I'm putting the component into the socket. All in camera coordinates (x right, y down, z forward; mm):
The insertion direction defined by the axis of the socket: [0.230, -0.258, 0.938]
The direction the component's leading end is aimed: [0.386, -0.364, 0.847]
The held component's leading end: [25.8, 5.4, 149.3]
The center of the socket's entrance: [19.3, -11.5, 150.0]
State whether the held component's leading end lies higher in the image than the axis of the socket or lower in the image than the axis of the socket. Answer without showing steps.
lower
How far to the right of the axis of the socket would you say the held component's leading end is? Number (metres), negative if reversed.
+0.0075
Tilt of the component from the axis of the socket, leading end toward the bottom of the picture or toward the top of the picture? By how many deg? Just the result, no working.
7 degrees up
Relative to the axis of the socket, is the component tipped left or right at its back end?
left
